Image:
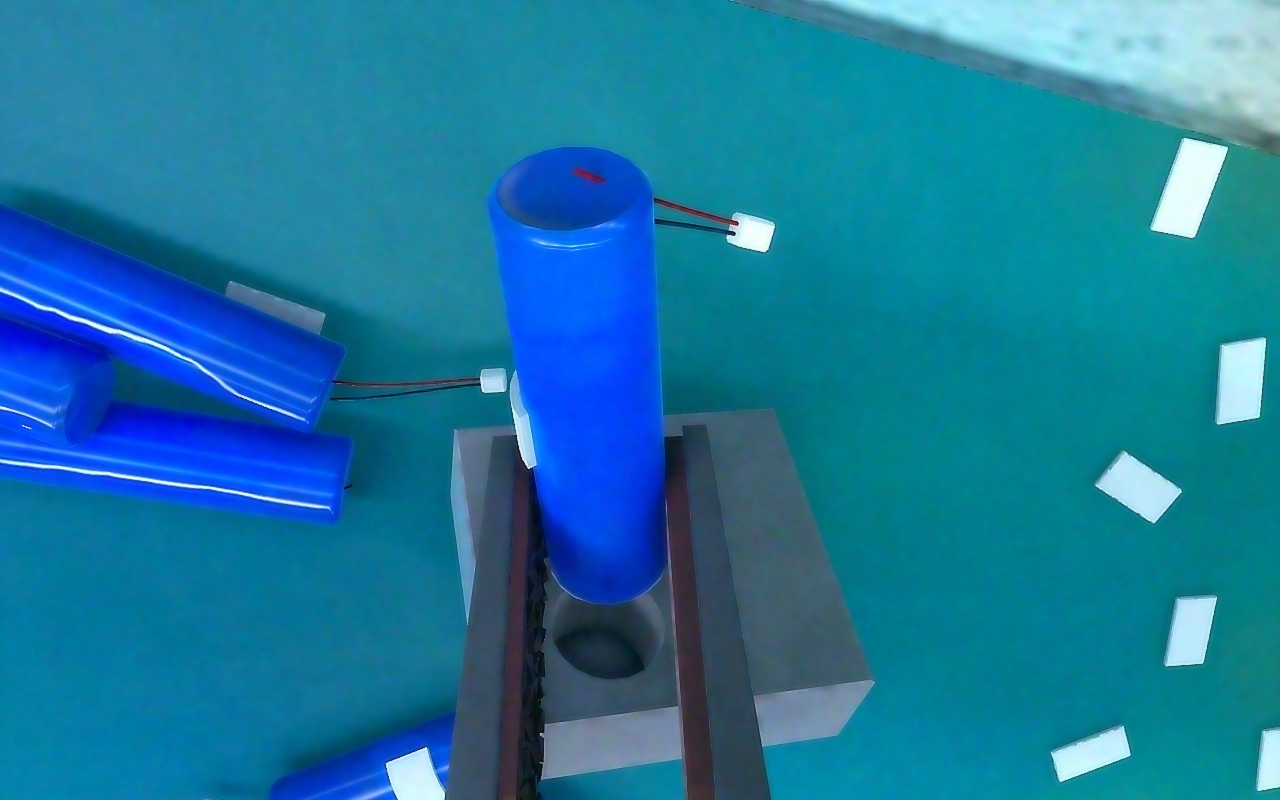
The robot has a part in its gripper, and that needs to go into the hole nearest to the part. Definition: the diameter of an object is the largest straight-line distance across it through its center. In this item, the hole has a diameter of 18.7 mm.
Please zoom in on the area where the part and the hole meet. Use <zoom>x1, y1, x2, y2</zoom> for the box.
<zoom>370, 140, 1000, 770</zoom>
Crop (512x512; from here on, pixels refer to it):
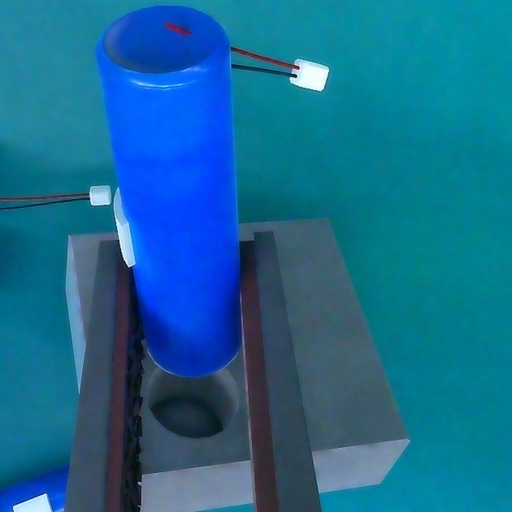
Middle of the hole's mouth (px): [193, 394]
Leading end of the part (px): [194, 339]
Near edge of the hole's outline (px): [182, 436]
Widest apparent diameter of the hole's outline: 93 px
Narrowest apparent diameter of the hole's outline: 82 px
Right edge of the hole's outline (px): [238, 407]
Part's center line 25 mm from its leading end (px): [185, 249]
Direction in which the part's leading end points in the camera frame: [0.04, 0.70, 0.71]
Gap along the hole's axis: 18 mm
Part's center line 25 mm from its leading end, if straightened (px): [215, 259]
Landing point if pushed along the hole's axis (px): [182, 387]

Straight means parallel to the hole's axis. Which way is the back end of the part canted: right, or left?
It's canted left.

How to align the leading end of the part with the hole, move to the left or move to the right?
Right

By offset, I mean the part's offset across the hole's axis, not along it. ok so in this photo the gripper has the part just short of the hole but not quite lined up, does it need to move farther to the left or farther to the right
farther to the right

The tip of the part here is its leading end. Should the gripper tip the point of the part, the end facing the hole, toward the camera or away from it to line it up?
Away from it

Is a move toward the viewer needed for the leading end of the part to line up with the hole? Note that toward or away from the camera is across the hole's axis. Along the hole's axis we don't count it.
Yes
